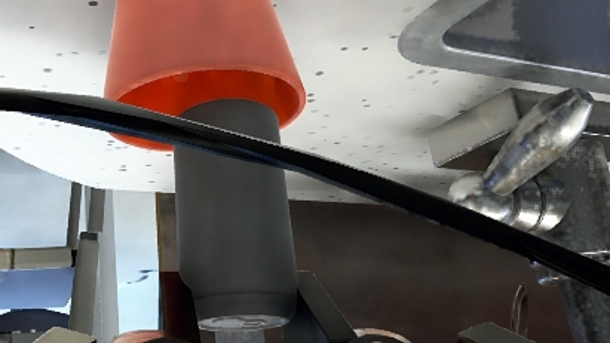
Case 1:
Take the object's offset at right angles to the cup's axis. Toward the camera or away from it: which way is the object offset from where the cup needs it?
Toward

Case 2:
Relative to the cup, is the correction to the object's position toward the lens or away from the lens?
Away from the lens

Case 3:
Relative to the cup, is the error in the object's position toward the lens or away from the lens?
Toward the lens

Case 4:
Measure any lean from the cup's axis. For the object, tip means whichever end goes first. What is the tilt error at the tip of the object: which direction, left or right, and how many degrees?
Right, 2°

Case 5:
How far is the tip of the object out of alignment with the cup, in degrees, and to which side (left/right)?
2 degrees, right

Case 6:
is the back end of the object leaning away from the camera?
no

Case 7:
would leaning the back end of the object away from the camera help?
yes

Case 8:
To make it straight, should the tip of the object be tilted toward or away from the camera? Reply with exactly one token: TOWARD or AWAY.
TOWARD

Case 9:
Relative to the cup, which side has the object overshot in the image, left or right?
Right
